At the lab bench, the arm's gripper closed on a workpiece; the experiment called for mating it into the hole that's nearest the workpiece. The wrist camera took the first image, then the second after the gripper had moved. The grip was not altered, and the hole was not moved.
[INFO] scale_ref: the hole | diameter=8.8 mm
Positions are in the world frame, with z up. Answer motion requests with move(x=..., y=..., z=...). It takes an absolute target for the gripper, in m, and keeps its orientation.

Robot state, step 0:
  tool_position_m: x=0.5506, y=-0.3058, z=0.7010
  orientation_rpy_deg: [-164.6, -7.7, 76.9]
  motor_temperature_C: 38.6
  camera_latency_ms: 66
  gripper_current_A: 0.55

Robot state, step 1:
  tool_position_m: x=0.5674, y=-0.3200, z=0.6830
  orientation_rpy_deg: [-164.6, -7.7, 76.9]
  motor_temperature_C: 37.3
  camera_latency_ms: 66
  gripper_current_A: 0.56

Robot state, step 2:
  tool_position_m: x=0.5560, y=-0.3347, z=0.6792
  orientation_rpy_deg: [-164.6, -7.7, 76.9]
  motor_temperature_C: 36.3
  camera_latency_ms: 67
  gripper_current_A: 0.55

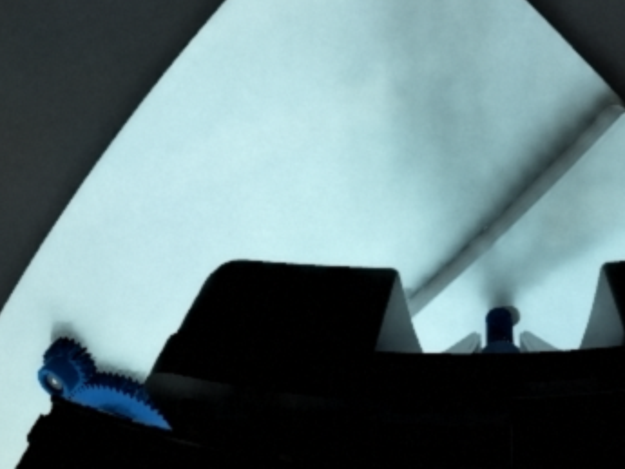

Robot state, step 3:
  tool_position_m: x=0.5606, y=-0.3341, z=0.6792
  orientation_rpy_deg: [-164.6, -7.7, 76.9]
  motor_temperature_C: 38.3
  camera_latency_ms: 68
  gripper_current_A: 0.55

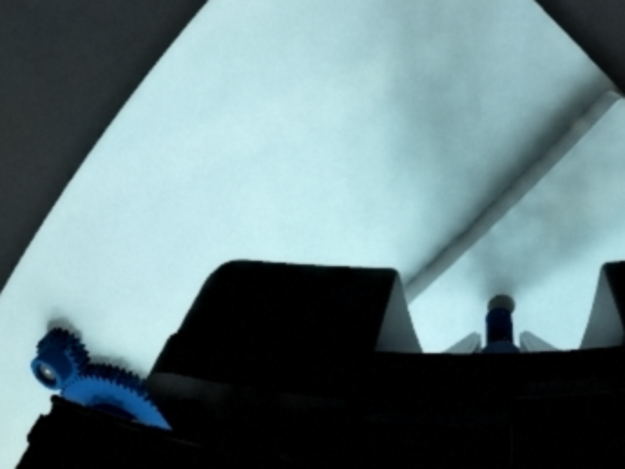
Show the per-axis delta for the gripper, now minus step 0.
x=0.0100, y=-0.0283, z=-0.0218
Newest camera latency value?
68 ms
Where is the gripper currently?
x=0.5606, y=-0.3341, z=0.6792
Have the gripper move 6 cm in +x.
move(x=0.6206, y=-0.3341, z=0.6792)
